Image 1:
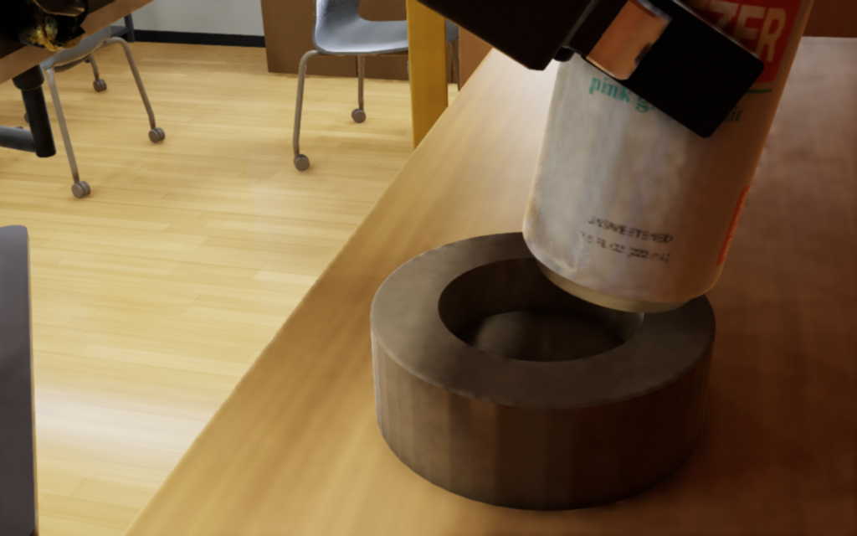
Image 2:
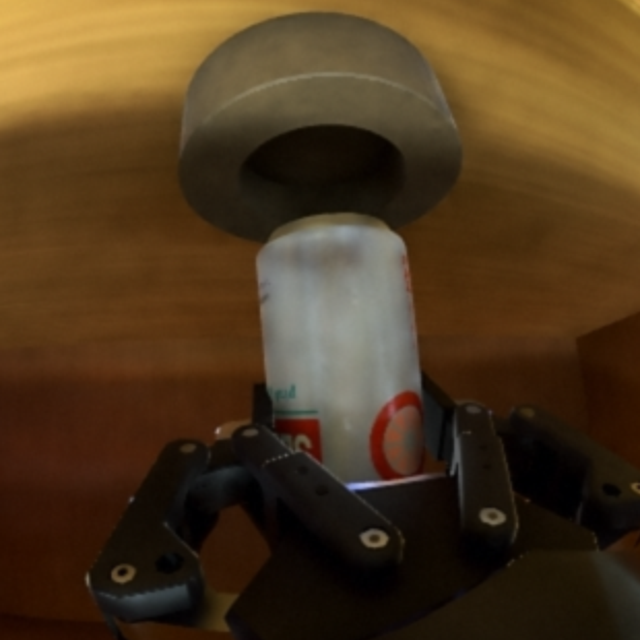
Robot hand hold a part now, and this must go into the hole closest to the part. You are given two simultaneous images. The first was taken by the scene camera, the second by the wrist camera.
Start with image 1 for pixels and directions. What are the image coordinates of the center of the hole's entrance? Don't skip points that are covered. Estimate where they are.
(539, 304)
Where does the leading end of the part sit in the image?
(612, 273)
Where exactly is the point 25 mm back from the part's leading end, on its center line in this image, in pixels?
(634, 195)
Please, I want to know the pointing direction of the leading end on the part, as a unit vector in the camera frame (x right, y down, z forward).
[-0.16, 0.87, 0.46]
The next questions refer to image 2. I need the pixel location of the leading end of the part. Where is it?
(328, 234)
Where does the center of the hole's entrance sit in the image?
(323, 182)
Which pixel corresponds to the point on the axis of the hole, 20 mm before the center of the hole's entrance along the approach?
(329, 229)
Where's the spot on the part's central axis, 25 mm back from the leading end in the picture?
(335, 295)
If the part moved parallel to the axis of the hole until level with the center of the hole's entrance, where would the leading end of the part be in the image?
(325, 213)
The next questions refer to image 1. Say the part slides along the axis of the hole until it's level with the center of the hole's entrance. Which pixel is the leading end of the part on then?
(610, 302)
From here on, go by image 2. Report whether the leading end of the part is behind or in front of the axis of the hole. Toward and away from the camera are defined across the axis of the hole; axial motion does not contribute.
behind
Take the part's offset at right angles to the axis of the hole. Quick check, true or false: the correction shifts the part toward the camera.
True
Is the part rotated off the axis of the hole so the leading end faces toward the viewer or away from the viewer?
toward
